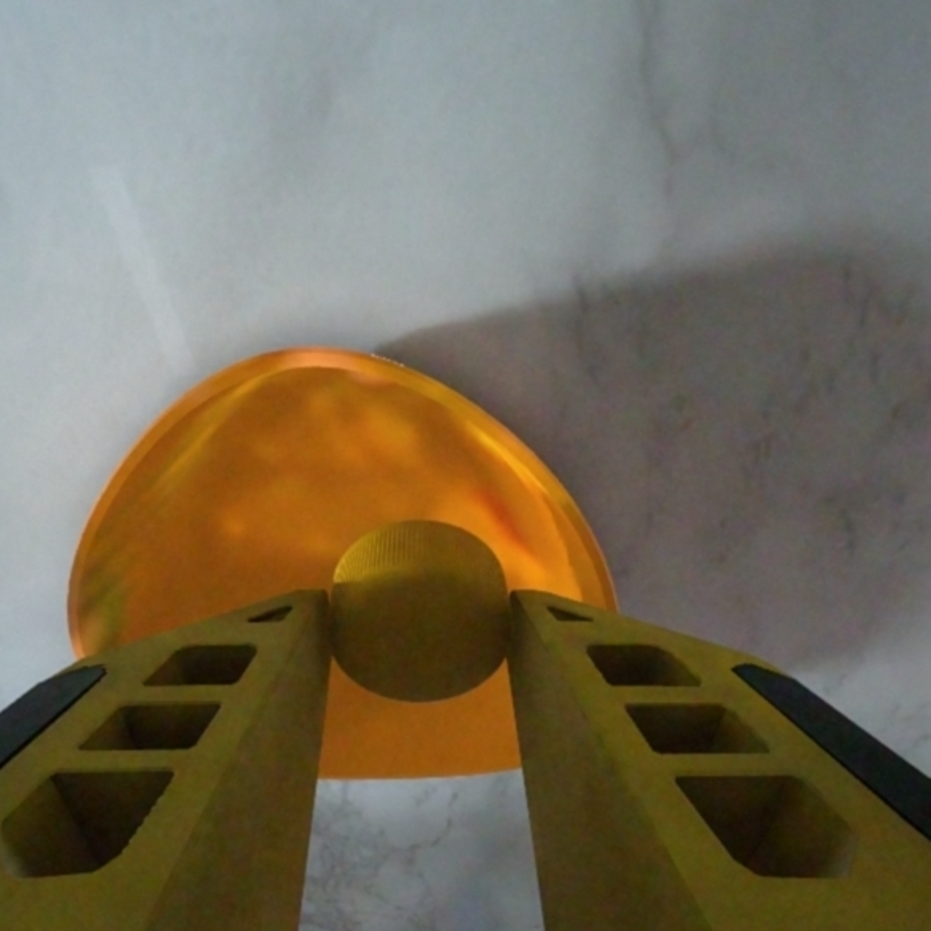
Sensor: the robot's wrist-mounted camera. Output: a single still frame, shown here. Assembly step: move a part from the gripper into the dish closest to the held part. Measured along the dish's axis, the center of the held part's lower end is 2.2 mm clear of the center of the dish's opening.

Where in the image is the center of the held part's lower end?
(419, 591)
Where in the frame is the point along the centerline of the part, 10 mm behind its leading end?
(420, 633)
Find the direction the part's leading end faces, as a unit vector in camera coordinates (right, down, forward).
[-0.01, -0.46, 0.89]
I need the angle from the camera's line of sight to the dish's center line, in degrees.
48°
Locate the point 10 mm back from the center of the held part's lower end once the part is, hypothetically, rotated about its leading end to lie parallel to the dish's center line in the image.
(419, 635)
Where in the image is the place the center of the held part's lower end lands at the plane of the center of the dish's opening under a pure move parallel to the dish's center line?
(419, 583)
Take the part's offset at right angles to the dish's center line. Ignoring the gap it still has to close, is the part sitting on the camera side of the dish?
Yes
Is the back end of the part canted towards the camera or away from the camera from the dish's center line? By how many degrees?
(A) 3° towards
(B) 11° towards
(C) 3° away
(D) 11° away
A
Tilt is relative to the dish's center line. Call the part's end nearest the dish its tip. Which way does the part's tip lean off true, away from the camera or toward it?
Away
